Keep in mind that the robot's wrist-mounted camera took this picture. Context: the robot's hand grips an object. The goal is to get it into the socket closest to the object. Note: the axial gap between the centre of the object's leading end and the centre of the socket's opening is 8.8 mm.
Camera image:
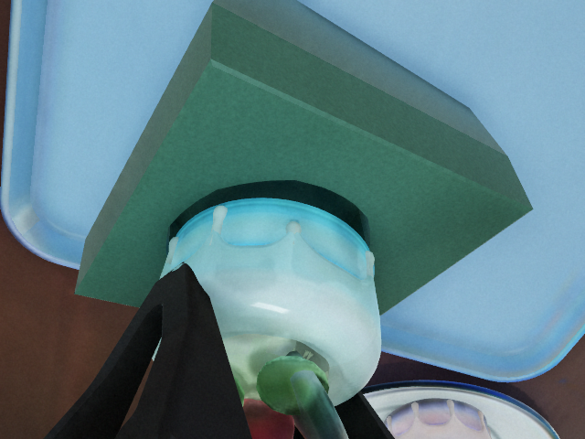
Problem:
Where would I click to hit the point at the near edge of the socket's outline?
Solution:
x=264, y=179
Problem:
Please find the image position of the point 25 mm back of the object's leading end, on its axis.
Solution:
x=264, y=338
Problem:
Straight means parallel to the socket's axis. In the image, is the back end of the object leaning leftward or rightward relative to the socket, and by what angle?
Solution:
Leftward, 8°
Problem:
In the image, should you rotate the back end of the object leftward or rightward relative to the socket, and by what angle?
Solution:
Rightward, 8°
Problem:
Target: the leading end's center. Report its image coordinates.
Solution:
x=272, y=271
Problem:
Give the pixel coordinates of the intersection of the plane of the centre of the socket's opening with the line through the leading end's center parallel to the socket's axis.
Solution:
x=270, y=249
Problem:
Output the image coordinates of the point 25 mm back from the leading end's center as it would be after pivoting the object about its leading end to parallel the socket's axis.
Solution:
x=277, y=341
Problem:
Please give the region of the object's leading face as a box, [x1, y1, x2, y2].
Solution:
[170, 197, 374, 327]
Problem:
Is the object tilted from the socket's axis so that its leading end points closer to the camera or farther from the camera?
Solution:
Farther
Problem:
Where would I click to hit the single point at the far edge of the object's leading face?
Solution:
x=274, y=328
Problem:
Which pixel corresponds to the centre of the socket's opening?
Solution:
x=269, y=250
